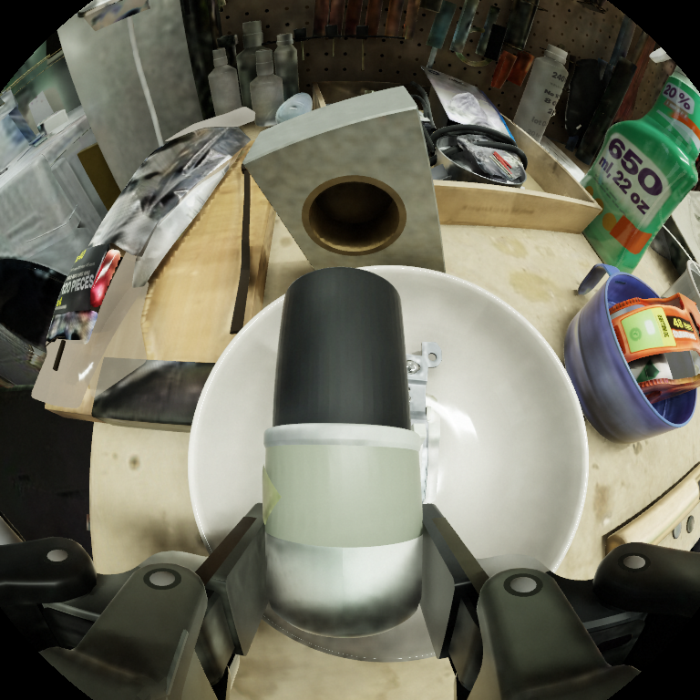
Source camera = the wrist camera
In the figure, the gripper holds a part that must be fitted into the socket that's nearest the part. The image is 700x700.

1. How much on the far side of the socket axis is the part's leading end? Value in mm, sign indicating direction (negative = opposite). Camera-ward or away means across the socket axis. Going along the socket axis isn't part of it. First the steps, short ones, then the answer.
Leading end at (342, 300), socket at (354, 219)
Gap along the axis ≈ 41.7 mm
Pushed straight in, it lands at (343, 213)
Its miss has a component of 6.8 px closer to the camera
Scale that way ≈ 1.99 px/mm
Offset = 6.8 / 1.99 = 3.4 mm
Final answer: -3.4
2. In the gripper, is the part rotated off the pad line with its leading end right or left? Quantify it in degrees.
0°
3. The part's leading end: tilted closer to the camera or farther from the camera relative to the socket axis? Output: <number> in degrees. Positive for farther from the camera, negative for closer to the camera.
-3
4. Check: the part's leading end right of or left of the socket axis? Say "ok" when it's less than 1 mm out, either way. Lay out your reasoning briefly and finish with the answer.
Leading end at (342, 300), socket at (354, 219)
Gap along the axis ≈ 41.7 mm
Pushed straight in, it lands at (343, 213)
Its miss has a component of 10.7 px left
Scale that way ≈ 2.61 px/mm
Offset = 10.7 / 2.61 = 4.1 mm
Final answer: left
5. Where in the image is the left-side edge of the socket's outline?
(308, 220)
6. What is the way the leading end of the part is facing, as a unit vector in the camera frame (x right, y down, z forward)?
[0.00, -0.92, 0.40]
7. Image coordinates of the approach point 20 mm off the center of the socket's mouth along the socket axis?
(354, 255)
